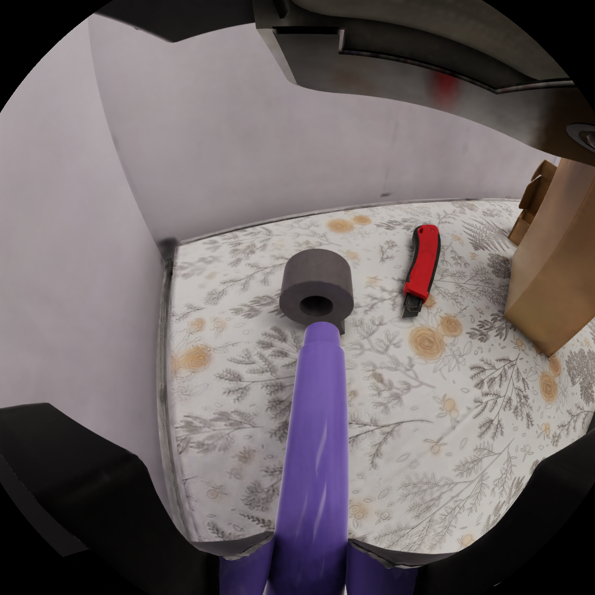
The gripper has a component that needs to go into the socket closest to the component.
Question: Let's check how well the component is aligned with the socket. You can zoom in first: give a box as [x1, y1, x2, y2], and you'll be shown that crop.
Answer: [190, 250, 430, 490]
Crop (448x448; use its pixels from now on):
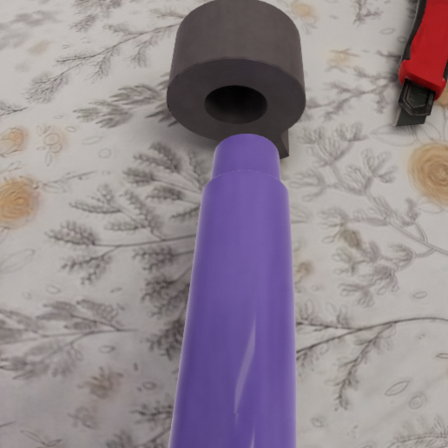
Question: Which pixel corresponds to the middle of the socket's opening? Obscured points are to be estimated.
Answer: (235, 105)
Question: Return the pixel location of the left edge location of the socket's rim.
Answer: (204, 104)
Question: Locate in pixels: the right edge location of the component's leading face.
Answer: (278, 155)
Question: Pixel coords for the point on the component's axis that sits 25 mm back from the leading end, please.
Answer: (245, 208)
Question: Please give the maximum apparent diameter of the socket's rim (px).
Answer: 64
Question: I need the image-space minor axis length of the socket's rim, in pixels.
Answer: 38
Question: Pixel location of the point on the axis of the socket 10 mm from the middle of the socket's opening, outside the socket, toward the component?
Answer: (235, 125)
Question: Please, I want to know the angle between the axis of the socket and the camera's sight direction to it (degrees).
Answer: 53
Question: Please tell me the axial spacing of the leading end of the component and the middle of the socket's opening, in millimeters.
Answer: 25
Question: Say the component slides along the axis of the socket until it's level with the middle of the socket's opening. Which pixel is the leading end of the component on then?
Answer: (247, 103)
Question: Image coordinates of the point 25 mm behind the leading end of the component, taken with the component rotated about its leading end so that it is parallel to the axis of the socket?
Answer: (244, 214)
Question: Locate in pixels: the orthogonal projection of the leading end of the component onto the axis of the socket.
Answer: (233, 156)
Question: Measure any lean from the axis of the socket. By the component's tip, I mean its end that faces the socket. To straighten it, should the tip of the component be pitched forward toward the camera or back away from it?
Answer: The tip should be pitched forward toward the camera.
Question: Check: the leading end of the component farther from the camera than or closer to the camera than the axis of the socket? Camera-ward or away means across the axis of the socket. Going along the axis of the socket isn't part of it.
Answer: Closer
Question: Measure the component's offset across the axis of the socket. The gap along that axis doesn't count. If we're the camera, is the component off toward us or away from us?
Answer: toward us
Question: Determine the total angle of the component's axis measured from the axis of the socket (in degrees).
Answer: 11
